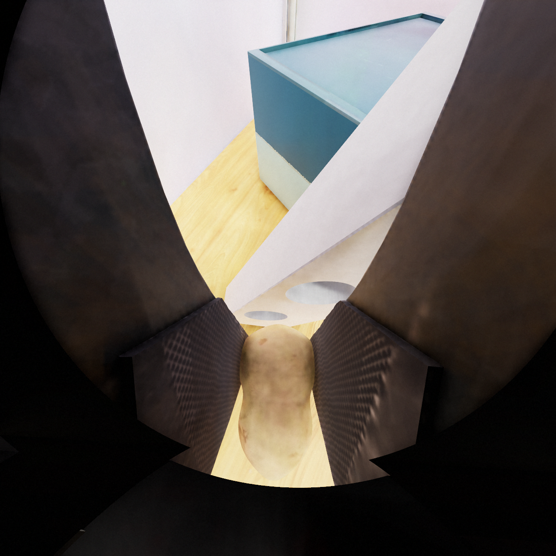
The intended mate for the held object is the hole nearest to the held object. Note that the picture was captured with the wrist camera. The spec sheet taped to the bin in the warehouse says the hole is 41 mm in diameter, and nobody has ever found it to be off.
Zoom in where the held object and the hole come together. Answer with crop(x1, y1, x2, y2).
crop(60, 150, 400, 490)
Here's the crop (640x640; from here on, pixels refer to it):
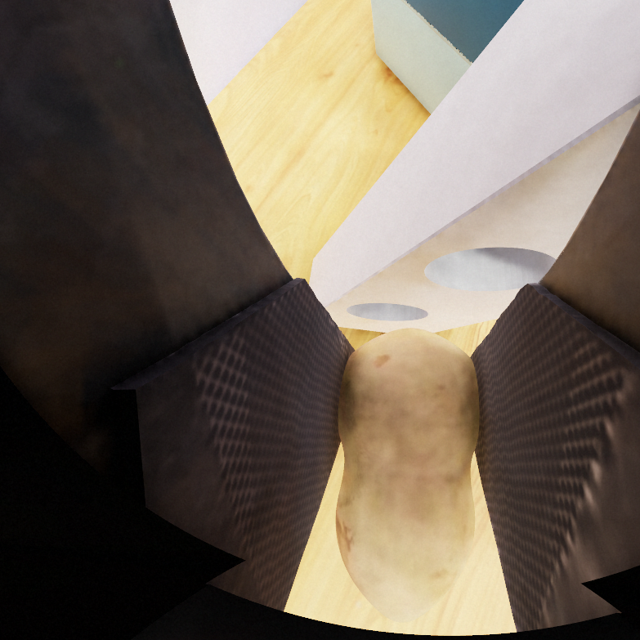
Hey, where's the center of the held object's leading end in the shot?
(412, 328)
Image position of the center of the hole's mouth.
(489, 273)
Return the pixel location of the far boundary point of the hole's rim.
(484, 291)
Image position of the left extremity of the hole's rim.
(424, 273)
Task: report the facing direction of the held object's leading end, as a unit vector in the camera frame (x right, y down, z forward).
[0.04, -0.91, 0.42]
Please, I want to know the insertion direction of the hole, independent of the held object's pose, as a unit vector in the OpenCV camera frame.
[0.04, -0.91, 0.42]
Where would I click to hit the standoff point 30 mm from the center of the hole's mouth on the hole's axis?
(496, 376)
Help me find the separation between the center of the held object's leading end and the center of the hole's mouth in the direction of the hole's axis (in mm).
18.4
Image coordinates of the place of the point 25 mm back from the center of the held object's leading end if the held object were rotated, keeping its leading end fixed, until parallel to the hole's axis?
(409, 429)
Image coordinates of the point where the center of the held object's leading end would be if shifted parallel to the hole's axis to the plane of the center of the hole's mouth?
(414, 268)
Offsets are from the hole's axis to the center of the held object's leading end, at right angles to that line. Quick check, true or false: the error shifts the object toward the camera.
True
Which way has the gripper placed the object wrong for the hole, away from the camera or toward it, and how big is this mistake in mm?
Toward the camera, 5.0 mm.
